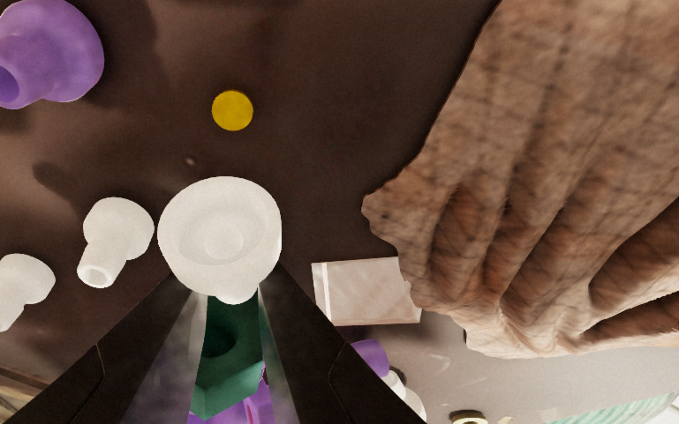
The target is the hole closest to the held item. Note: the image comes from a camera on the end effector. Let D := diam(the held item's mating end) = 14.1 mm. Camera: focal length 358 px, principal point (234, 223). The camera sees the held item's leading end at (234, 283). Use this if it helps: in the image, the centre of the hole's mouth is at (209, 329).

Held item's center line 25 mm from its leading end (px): (220, 230)
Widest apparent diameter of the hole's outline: 59 px
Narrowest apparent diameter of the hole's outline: 52 px
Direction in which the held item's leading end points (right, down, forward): [0.12, 0.57, 0.81]
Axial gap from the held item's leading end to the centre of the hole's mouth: 31 mm
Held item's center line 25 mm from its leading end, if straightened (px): (241, 208)
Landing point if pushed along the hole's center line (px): (229, 346)
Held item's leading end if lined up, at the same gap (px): (210, 265)

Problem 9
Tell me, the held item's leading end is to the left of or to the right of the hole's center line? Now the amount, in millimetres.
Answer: Right, 7 mm

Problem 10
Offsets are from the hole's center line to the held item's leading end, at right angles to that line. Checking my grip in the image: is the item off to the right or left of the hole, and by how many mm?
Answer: Right, 7 mm

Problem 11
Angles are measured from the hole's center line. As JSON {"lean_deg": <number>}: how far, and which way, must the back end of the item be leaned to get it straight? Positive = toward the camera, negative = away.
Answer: {"lean_deg": -14}

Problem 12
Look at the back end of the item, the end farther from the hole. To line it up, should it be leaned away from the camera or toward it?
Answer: Away

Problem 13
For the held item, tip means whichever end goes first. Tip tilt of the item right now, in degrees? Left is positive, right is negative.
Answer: -10°

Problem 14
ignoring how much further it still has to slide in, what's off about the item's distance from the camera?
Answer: it's too close

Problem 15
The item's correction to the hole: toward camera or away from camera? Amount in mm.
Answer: Away from camera, 6 mm.
